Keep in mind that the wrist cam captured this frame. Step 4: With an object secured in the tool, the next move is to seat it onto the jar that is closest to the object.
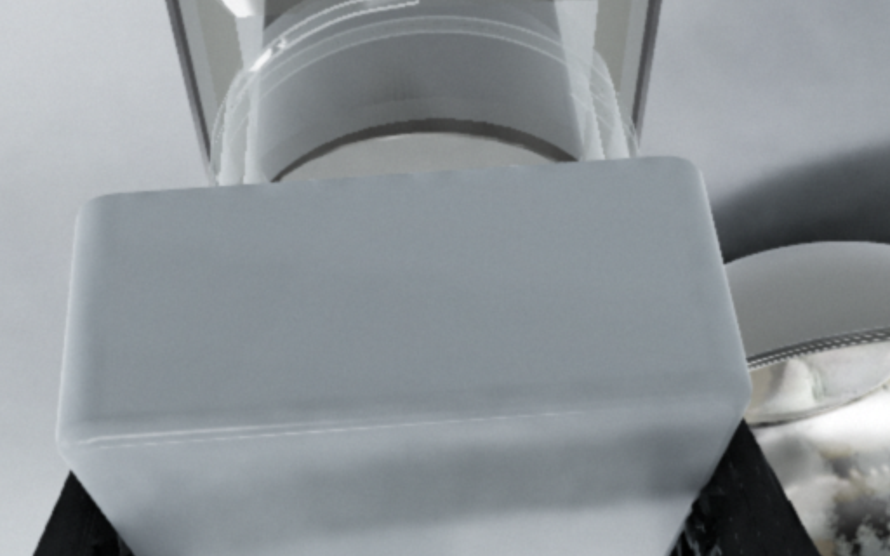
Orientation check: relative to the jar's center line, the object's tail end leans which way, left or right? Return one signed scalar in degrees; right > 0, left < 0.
1
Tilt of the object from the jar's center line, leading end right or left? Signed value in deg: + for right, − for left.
-1
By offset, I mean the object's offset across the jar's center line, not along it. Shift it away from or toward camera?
Away
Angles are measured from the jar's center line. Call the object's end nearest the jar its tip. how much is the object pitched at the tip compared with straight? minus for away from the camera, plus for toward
+10°
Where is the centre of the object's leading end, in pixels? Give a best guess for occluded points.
[400, 324]
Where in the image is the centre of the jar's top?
[430, 259]
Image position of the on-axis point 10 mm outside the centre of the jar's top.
[434, 324]
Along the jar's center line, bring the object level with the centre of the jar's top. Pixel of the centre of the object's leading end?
[397, 247]
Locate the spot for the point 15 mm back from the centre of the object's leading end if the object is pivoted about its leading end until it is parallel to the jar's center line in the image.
[405, 437]
